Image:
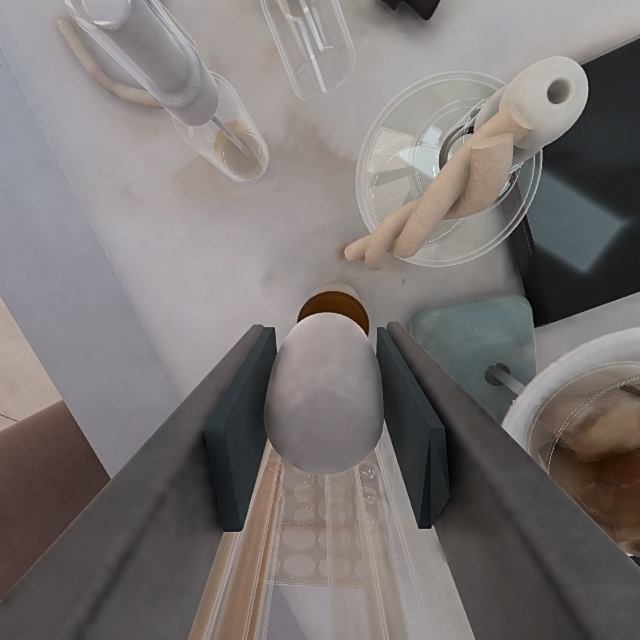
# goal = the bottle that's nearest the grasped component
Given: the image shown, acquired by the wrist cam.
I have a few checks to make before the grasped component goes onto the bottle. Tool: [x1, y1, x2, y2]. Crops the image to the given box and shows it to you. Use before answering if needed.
[160, 200, 420, 460]
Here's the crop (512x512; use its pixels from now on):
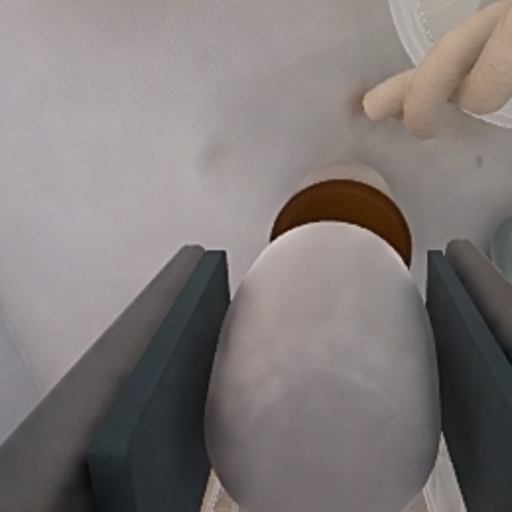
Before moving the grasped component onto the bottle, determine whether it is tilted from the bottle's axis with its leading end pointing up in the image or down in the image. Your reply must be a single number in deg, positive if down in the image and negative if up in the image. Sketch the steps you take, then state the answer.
Leading end at (329, 305)
30 mm back along its center line: (324, 386)
If it were straight, that would be at (323, 389)
The difference has a component of 2.7 px up in the image
At about 7.73 px/mm, that's 2.7 / 7.73 = 0.3 mm
Its rear end leans asin(0.3 / 30) = 1° that way, so its leading end points down in the image
Final answer: 1
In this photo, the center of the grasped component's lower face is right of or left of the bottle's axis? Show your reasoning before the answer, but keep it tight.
Leading end at (329, 305), bottle at (341, 253)
Gap along the axis ≈ 25.2 mm
Pushed straight on, it lands at (332, 266)
Its miss has a component of 9.0 px left
Scale that way ≈ 4.62 px/mm
Offset = 9.0 / 4.62 = 1.9 mm
Final answer: Left
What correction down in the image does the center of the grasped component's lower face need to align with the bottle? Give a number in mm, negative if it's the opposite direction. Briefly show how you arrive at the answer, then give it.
Leading end at (329, 305), bottle at (341, 253)
Gap along the axis ≈ 25.2 mm
Pushed straight on, it lands at (332, 266)
Its miss has a component of 12.9 px down in the image
Scale that way ≈ 4.47 px/mm
Offset = 12.9 / 4.47 = 2.9 mm
Final answer: -2.9
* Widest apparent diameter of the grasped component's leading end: 171 px
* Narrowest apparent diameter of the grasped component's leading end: 162 px
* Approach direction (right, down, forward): [0.05, -0.21, 0.98]
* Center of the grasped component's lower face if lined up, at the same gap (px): (340, 289)
